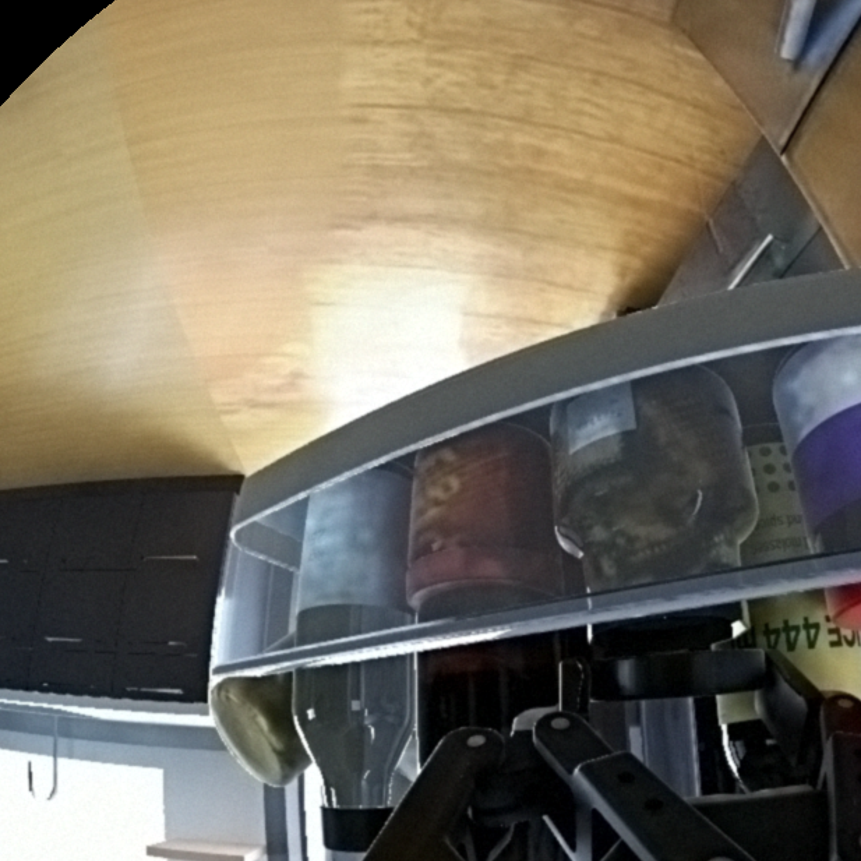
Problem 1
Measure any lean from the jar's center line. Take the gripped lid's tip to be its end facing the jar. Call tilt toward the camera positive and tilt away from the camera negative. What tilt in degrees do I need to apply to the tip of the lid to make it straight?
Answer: -8°
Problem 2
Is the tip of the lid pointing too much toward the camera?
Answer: Yes
